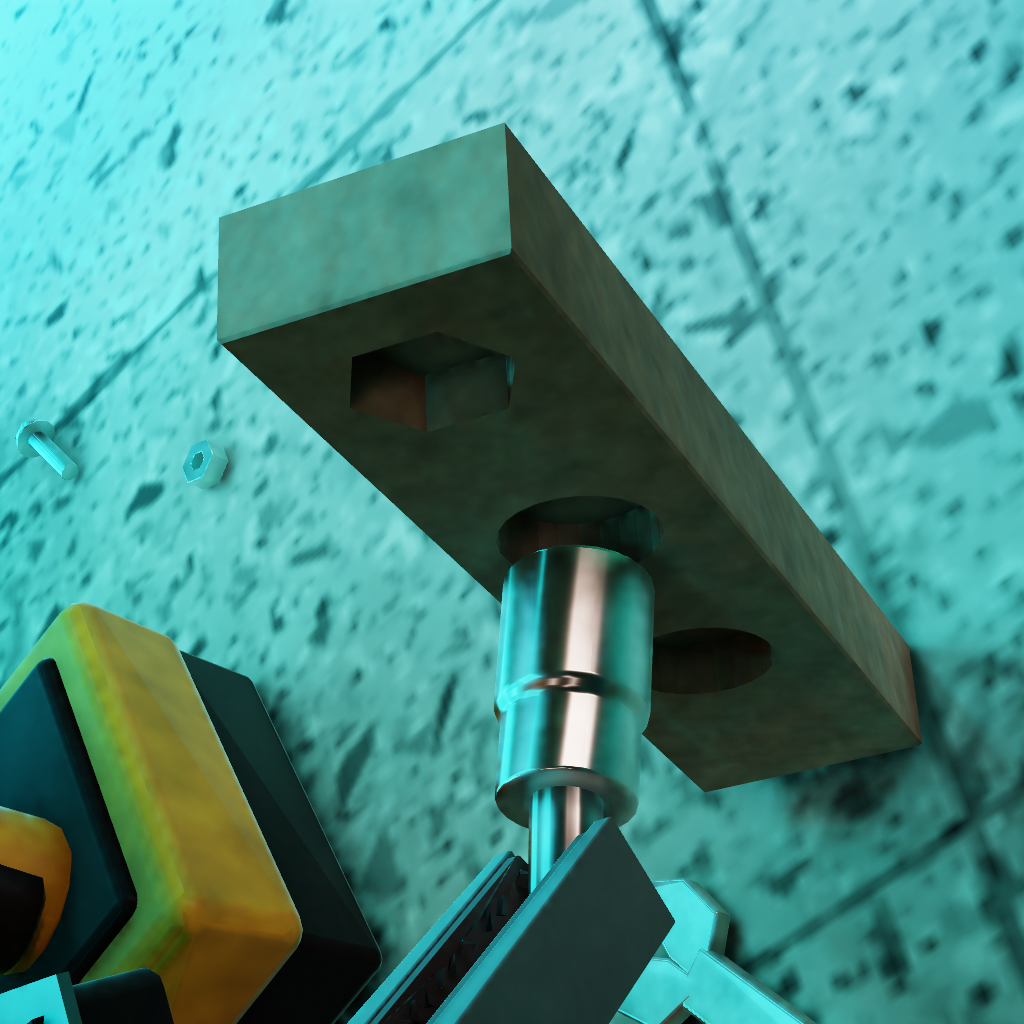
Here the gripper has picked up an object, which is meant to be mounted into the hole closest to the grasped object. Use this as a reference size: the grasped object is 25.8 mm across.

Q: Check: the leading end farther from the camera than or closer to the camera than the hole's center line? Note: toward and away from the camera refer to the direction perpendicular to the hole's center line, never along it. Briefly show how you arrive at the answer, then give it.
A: Leading end at (578, 585), hole at (580, 537)
Gap along the axis ≈ 4.3 mm
Pushed straight in, it lands at (577, 563)
Its miss has a component of 25.8 px farther from the camera
Scale that way ≈ 2.79 px/mm
Offset = 25.8 / 2.79 = 9.2 mm
Final answer: Farther

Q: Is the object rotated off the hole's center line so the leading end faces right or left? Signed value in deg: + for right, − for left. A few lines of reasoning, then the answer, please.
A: Leading end at (578, 585)
30 mm back along its center line: (570, 738)
If it were straight, that would be at (589, 745)
The difference has a component of 18.5 px left
At about 6.07 px/mm, that's 18.5 / 6.07 = 3.0 mm
Its tail end leans asin(3.0 / 30) = 6° that way, so its leading end points right
Final answer: 6

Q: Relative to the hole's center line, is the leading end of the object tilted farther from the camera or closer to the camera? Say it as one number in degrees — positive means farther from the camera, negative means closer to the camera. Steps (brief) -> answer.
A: Leading end at (578, 585)
30 mm back along its center line: (570, 738)
If it were straight, that would be at (589, 745)
The difference has a component of 7.0 px closer to the camera
At about 2.47 px/mm, that's 7.0 / 2.47 = 2.8 mm
Its tail end leans asin(2.8 / 30) = 5° that way, so its leading end points farther from the camera
Final answer: 5
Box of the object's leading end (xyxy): [503, 543, 654, 625]
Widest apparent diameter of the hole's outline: 168 px
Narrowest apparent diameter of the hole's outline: 81 px
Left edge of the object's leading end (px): (503, 583)
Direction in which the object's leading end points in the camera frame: [0.06, -0.82, 0.57]
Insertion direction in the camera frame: [-0.04, -0.87, 0.49]
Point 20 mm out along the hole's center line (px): (587, 643)
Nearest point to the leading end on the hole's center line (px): (581, 559)
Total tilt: 8°
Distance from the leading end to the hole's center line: 9.3 mm
